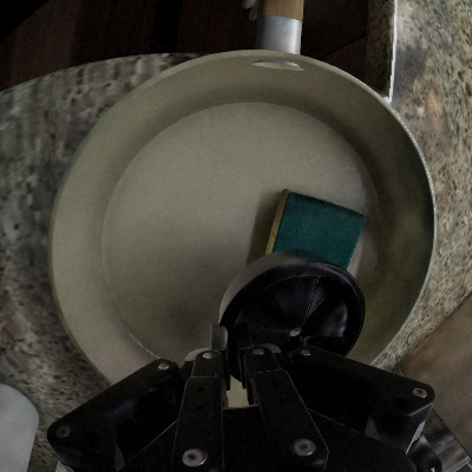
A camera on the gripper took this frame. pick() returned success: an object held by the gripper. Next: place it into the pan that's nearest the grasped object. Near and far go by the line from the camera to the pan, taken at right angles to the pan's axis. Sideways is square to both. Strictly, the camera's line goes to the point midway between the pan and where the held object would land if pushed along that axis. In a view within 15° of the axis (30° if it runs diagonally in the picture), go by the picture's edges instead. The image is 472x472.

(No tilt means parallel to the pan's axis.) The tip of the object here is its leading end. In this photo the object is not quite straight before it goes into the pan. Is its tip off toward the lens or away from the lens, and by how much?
Away from the lens, 5°

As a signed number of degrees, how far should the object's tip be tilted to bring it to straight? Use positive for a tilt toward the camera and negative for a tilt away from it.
+5°

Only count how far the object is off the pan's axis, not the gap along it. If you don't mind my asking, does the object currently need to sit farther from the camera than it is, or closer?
closer

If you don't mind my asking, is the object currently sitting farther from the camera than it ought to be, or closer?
farther

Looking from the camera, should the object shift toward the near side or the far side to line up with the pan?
Near side
